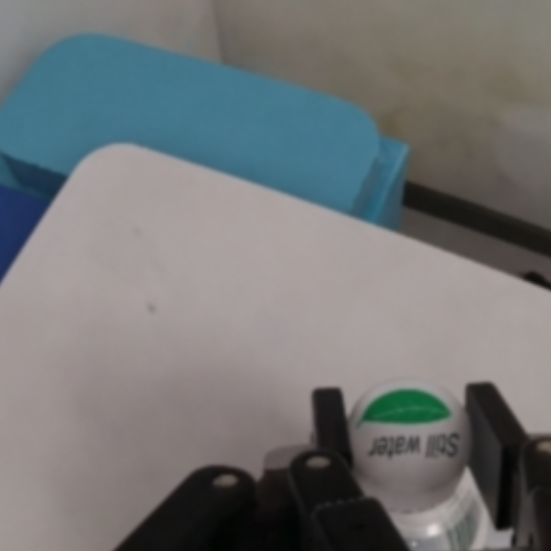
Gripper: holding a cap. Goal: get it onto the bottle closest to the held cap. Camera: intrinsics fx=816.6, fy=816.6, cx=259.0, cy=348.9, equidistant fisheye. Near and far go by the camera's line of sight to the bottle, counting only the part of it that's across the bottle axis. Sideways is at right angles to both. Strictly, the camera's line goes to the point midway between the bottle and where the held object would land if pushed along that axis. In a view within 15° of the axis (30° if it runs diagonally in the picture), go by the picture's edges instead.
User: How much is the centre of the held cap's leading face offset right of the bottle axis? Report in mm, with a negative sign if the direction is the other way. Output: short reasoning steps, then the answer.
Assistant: Bottom at [403, 455], bottle at [425, 466]
Gap along the axis ≈ 4.2 mm
Pushed straight on, it lands at [402, 460]
Its miss has a component of 24.2 px left
Scale that way ≈ 3.74 px/mm
Offset = 24.2 / 3.74 = 6.5 mm
Final answer: -6.5
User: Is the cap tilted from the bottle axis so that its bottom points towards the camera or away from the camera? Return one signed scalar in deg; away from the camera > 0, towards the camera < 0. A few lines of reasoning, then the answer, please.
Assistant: If it were straight, the cap would be seen about 17° from end-on
It's seen about 22° from end-on
Its rear end leans 22 - 17 = 5° away from the camera, so its bottom points towards the camera
Final answer: -5
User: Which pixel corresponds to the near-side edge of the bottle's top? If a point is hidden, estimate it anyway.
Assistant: [408, 510]
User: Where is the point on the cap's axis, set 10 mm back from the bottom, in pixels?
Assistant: [407, 441]
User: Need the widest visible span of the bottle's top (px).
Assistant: 95
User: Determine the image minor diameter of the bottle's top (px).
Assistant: 91
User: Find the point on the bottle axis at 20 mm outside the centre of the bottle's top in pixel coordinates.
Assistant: [435, 444]
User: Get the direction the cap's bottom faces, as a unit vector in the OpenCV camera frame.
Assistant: [0.06, 0.48, 0.88]
